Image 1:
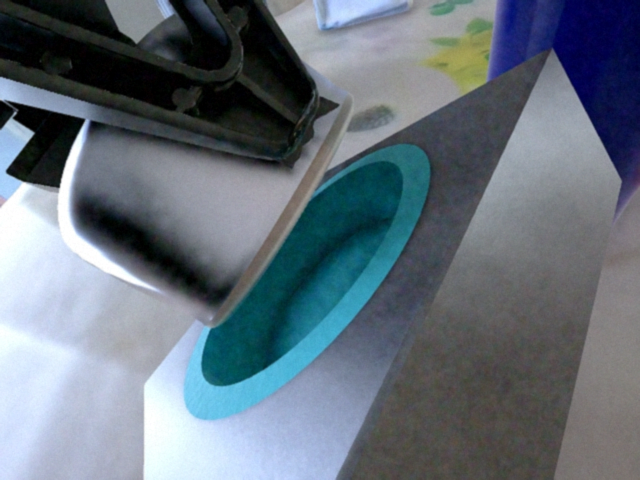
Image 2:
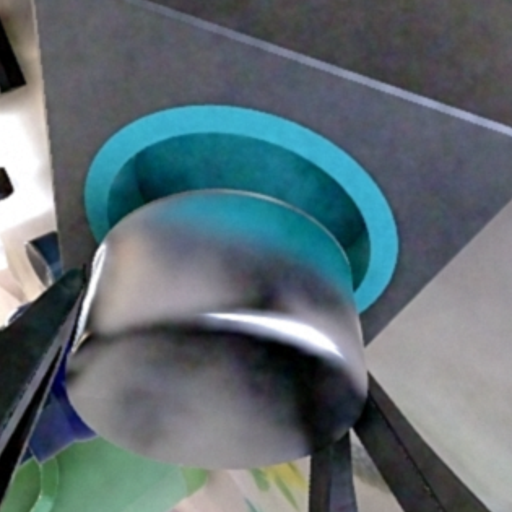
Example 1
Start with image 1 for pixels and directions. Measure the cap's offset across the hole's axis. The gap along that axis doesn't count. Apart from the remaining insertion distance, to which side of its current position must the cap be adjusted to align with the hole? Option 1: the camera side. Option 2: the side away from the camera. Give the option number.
1
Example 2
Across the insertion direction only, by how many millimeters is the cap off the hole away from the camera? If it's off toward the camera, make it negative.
+3.6 mm
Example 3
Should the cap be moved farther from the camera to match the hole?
No
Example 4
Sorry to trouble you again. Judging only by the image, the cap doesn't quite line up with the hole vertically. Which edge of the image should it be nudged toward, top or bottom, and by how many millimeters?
Bottom, 7.2 mm
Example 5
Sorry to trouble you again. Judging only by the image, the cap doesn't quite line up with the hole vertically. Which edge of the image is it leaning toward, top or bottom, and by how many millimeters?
Top, 7.2 mm
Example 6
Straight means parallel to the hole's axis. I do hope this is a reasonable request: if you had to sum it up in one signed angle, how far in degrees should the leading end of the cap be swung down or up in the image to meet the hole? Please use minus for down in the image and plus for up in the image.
-11.4°
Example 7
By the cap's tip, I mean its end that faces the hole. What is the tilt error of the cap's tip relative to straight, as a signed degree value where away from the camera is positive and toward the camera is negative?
-6.1°
